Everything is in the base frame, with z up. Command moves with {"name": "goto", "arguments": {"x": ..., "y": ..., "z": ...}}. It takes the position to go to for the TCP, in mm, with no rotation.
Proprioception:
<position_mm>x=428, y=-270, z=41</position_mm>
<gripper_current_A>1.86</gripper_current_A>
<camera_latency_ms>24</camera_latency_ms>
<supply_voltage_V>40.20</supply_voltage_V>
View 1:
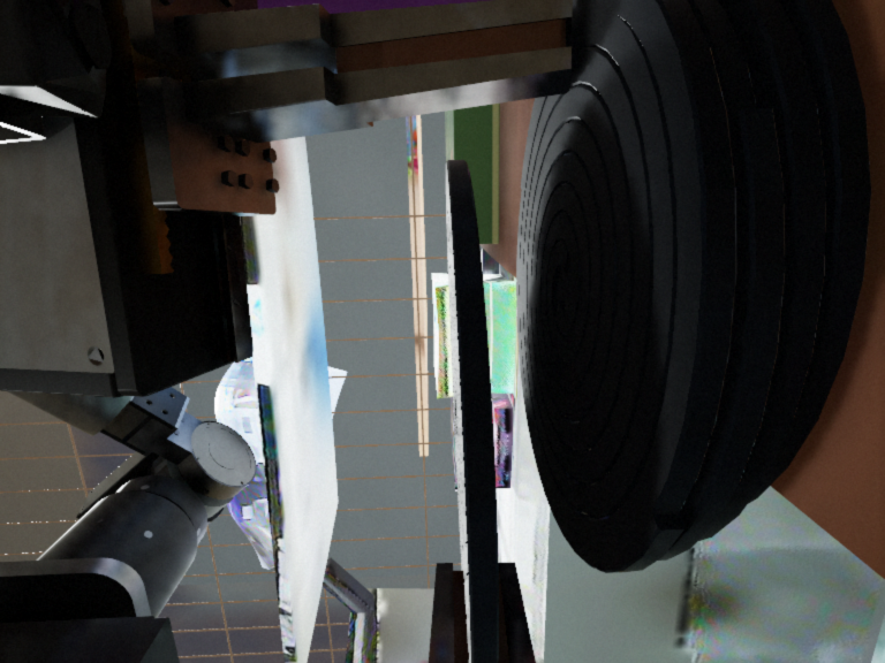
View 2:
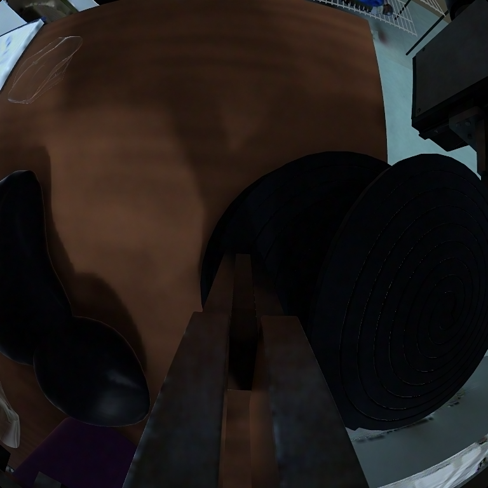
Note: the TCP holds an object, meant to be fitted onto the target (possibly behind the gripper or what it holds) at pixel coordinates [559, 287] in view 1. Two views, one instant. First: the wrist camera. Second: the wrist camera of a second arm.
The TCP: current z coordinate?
41 mm
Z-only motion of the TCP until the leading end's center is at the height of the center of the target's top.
{"name": "goto", "arguments": {"x": 428, "y": -270, "z": 21}}
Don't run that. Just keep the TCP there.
{"name": "goto", "arguments": {"x": 428, "y": -270, "z": 41}}
